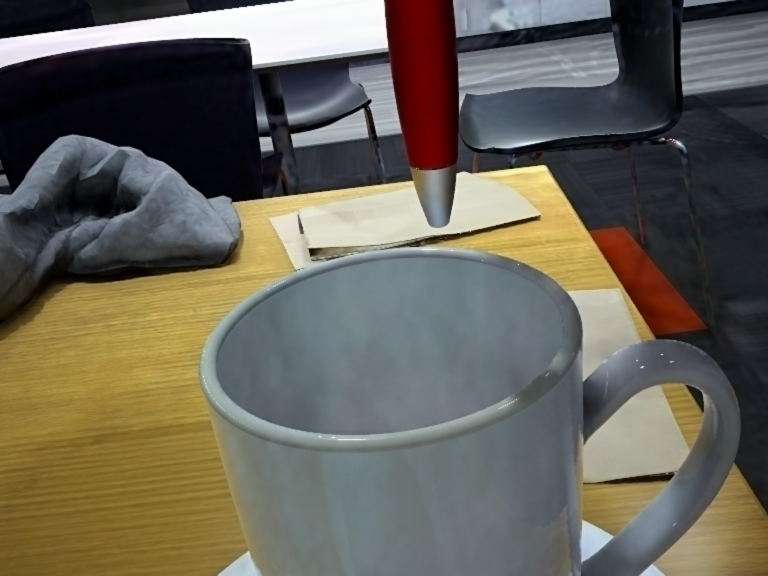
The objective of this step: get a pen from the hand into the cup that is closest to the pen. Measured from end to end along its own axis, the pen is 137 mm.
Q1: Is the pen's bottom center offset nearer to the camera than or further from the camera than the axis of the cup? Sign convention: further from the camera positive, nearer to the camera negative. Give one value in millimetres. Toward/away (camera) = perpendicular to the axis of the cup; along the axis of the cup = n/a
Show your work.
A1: Bottom at [439, 225], cup at [386, 326]
Gap along the axis ≈ 25.8 mm
Pushed straight in, it lands at [448, 326]
Its miss has a component of 7.6 px nearer to the camera
Scale that way ≈ 2.12 px/mm
Offset = 7.6 / 2.12 = 3.6 mm
Answer: -3.6

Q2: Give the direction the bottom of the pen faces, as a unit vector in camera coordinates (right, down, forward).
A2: [0.12, 0.88, 0.46]

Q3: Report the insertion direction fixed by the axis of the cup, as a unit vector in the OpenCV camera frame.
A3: [0.12, 0.88, 0.45]
